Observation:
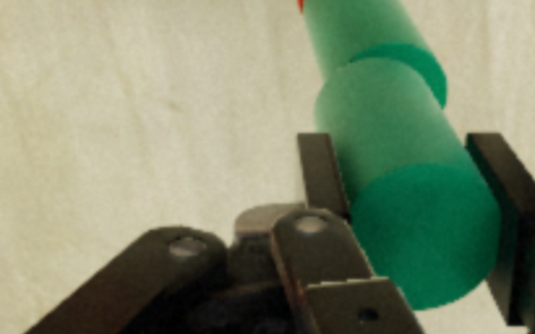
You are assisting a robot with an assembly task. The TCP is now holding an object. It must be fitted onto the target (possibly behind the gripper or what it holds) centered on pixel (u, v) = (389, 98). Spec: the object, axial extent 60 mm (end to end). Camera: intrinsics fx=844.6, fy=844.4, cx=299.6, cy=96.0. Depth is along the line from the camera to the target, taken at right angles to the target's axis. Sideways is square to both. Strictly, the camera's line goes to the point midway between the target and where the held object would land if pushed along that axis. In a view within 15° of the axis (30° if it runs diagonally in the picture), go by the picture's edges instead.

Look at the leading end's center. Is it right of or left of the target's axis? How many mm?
Left, 5.1 mm
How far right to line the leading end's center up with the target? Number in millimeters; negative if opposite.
+5.1
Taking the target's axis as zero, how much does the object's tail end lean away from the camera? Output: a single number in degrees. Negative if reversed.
-7.4
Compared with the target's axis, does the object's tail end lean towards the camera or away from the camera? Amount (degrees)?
Towards, 7.4°
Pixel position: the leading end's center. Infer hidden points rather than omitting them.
x=373, y=114
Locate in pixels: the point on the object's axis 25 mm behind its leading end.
x=390, y=158
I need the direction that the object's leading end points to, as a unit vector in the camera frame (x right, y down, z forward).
[-0.06, -0.35, 0.93]
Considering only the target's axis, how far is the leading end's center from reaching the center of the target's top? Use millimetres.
3.9 mm
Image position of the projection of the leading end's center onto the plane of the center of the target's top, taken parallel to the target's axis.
x=370, y=107
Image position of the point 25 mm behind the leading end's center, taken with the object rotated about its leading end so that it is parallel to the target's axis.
x=395, y=170
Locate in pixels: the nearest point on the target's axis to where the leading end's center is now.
x=392, y=105
